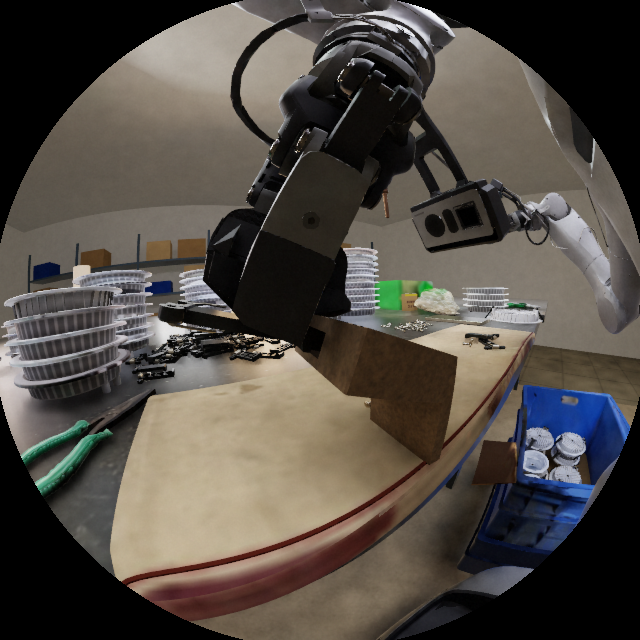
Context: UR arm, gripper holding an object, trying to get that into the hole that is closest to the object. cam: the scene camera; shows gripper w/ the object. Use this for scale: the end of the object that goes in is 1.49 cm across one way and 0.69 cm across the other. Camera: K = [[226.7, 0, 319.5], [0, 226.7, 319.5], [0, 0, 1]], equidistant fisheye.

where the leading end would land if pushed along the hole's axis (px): (313, 340)

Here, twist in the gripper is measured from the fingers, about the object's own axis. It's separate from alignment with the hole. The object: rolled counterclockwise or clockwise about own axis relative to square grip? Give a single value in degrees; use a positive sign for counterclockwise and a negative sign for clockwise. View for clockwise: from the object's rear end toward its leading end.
-1
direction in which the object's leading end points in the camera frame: [0.91, 0.18, 0.37]
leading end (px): (306, 338)
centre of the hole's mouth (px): (313, 340)
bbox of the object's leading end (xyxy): [298, 325, 314, 353]
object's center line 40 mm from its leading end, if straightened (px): (194, 307)

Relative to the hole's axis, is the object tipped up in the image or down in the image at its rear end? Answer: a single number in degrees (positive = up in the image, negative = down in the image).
-5

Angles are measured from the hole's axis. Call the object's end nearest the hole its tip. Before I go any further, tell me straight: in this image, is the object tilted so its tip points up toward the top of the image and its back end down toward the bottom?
Yes
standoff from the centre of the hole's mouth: 2.7 mm
